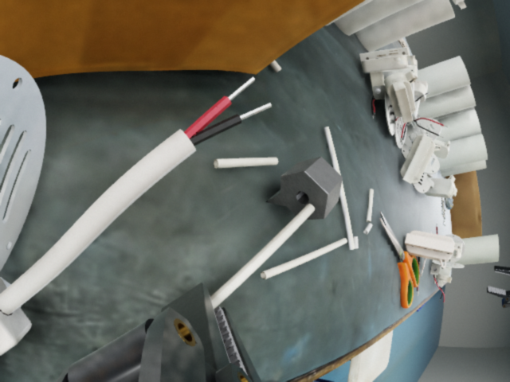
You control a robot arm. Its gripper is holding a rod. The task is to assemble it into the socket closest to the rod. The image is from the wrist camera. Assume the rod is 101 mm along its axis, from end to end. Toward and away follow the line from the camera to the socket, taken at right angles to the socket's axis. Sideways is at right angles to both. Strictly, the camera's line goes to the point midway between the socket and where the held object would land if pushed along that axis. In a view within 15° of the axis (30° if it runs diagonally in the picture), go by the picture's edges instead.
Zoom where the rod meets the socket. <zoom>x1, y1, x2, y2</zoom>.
<zoom>240, 160, 340, 260</zoom>
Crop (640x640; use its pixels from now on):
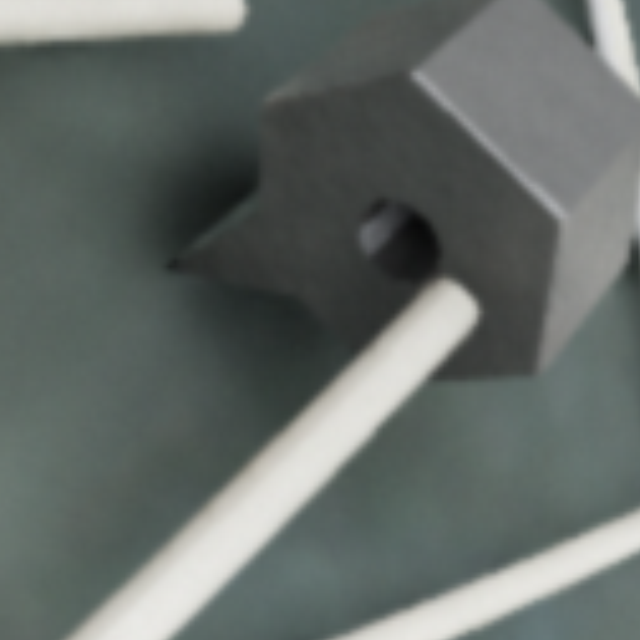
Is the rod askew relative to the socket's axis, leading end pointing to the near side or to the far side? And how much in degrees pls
near side, 11°
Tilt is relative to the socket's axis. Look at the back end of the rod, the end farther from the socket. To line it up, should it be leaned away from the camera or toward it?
Toward it
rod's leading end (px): (453,302)
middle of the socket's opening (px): (398,241)
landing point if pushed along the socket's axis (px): (461,294)
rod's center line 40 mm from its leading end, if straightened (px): (183,593)
